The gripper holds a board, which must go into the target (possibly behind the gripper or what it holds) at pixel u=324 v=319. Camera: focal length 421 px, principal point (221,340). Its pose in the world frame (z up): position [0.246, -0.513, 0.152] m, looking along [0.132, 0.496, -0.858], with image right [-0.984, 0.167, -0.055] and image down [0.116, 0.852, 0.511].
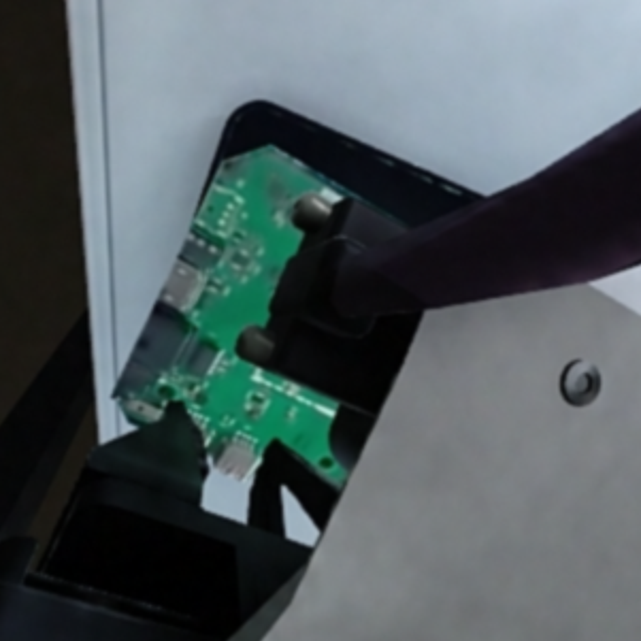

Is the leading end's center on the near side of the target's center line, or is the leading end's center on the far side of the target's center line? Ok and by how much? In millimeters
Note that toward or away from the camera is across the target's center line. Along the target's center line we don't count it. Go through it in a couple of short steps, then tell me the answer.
Leading end at (299,353), target at (324,319)
Gap along the axis ≈ 10.6 mm
Pushed straight in, it lands at (296,337)
Its miss has a component of 10.5 px to the far side
Scale that way ≈ 2.39 px/mm
Offset = 10.5 / 2.39 = 4.4 mm
Final answer: 4.4 mm to the far side
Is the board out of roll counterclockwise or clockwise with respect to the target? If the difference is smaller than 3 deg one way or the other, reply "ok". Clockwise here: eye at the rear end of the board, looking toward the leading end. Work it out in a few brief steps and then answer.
Across its leading end, its midline runs from (229,461) to (388,214)
Matched to the target, that would run from (243,466) to (371,206)
So it's rolled about 7° clockwise
Final answer: clockwise
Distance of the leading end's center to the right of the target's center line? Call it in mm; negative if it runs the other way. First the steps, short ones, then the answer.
Leading end at (299,353), target at (324,319)
Gap along the axis ≈ 10.6 mm
Pushed straight in, it lands at (296,337)
Its miss has a component of 31.7 px left
Scale that way ≈ 2.83 px/mm
Offset = 31.7 / 2.83 = 11.2 mm
Final answer: -11.2
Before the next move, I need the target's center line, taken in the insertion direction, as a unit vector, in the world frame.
[0.00, 0.00, -1.00]
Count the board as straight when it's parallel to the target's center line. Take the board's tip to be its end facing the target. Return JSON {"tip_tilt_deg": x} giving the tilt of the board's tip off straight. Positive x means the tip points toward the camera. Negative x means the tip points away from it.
{"tip_tilt_deg": -6}
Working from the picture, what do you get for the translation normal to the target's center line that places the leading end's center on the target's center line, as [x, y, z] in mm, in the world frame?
[-10.4, -6.0, 0.0]
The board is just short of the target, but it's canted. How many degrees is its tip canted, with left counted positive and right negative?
+7°
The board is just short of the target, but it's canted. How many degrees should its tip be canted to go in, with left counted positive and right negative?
-7°
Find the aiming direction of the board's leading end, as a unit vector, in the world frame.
[0.11, 0.12, -0.99]
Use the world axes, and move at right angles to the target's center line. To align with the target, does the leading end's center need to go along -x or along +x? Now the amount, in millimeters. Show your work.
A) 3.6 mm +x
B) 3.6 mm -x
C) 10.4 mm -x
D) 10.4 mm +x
Move right ≈ 11.2 mm, along [-0.99, -0.15, 0.00]
Move to the far side ≈ -4.4 mm, along [-0.15, 0.99, 0.00]
x: 11.2 × -0.99 + -4.4 × -0.15 = -10.4 mm
Final answer: C
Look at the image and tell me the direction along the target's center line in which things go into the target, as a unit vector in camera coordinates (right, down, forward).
[0.06, -0.51, 0.86]
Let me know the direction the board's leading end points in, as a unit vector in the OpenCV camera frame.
[-0.03, -0.39, 0.92]
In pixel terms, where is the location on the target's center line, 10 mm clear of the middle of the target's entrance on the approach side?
(329,333)
